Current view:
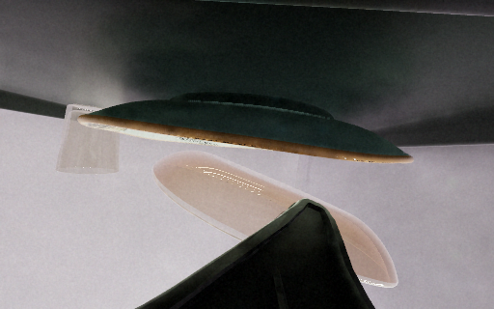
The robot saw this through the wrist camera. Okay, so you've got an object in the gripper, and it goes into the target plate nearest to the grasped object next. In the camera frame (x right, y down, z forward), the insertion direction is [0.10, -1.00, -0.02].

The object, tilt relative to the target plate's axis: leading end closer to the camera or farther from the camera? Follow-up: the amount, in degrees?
4° farther
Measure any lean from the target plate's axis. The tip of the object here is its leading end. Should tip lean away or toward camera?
toward
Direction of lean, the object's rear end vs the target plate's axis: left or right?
left
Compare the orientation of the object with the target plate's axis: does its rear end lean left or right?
left
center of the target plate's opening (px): [241, 143]
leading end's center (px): [272, 179]
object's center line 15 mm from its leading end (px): [264, 200]
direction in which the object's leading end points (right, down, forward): [0.39, -0.92, 0.03]
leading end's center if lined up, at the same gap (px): [238, 173]
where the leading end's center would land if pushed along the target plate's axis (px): [276, 145]
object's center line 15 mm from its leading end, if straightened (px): [270, 202]
